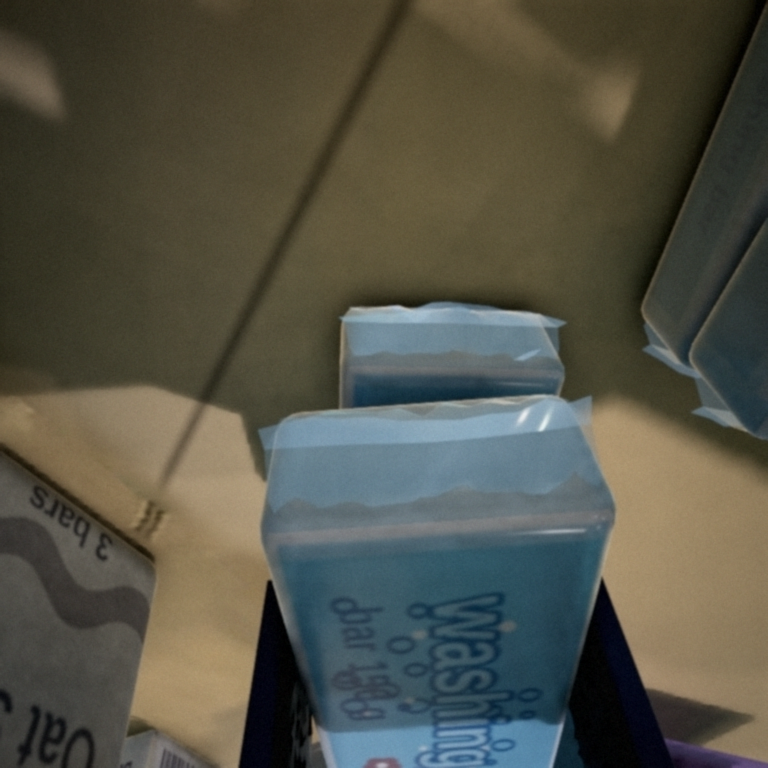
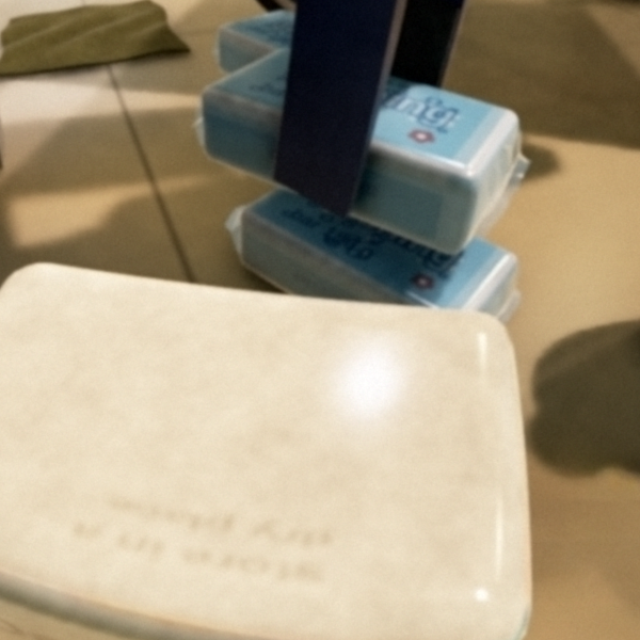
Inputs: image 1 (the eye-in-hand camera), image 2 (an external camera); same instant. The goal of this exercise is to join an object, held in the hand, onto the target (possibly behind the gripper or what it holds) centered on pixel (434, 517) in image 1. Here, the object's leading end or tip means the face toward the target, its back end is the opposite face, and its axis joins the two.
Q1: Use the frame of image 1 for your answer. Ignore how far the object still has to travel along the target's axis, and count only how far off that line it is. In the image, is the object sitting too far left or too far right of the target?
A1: Left
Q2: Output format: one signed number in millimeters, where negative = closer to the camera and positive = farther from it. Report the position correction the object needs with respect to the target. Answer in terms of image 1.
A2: 11.0
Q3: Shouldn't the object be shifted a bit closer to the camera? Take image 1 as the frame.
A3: No
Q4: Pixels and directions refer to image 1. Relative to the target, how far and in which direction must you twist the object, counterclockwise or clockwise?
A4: Twist it 7° clockwise.
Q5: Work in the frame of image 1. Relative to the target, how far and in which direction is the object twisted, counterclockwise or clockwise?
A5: It's twisted 7° counterclockwise.
